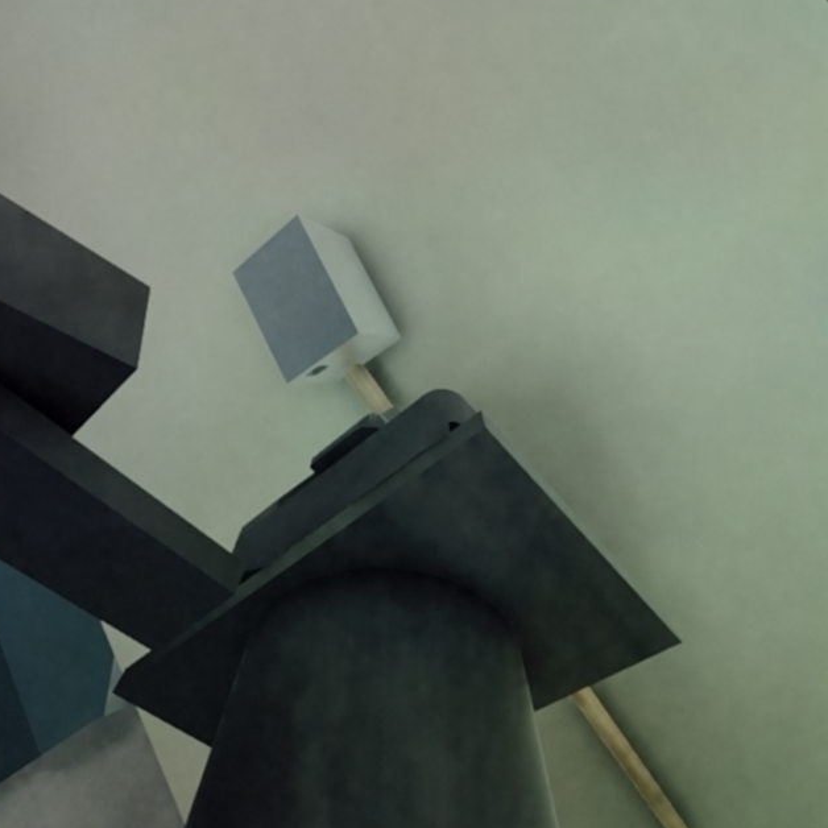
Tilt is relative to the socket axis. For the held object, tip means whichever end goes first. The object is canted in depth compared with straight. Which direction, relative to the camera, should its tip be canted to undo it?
Toward the camera

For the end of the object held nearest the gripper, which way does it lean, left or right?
right

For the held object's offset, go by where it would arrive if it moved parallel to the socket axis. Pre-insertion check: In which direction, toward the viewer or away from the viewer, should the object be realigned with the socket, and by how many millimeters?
Toward the viewer, 11.3 mm

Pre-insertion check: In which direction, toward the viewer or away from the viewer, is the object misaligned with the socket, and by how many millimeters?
Away from the viewer, 11.3 mm

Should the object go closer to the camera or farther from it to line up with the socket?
Closer

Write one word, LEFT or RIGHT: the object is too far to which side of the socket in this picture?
RIGHT
